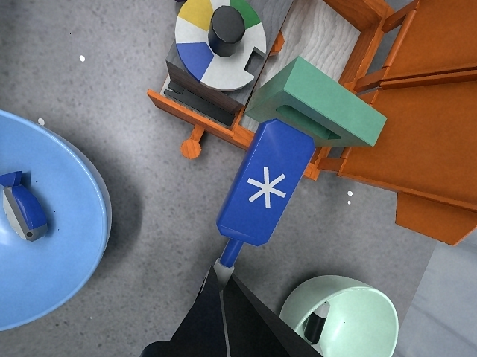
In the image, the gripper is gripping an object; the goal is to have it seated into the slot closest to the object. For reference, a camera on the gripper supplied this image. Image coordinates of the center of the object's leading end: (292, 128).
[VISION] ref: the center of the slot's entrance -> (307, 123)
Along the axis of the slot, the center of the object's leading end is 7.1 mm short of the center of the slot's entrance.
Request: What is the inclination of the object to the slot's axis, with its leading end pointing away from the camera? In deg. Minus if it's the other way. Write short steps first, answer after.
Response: If it were straight, the object would be seen about 73° from end-on
It's seen about 79° from end-on
Its rear end leans 79 - 73 = 6° further from the camera, so its leading end points nearer to the camera
So: -6
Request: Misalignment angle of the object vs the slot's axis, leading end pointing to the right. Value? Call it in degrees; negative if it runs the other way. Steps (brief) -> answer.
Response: Leading end at (292, 128)
50 mm back along its center line: (259, 195)
If it were straight, that would be at (260, 197)
The difference has a component of 2.1 px to the left
At about 1.5 px/mm, that's 2.1 / 1.5 = 1.4 mm
Its rear end leans asin(1.4 / 50) = 2° that way, so its leading end points to the right
So: 2
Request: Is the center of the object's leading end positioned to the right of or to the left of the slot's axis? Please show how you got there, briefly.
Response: Leading end at (292, 128), slot at (307, 123)
Gap along the axis ≈ 7.1 mm
Pushed straight in, it lands at (296, 118)
Its miss has a component of 12.5 px to the left
Scale that way ≈ 1.55 px/mm
Offset = 12.5 / 1.55 = 8.1 mm
So: left
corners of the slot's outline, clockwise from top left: (273, 109), (286, 103), (343, 138), (324, 139)
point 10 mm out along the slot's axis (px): (301, 137)
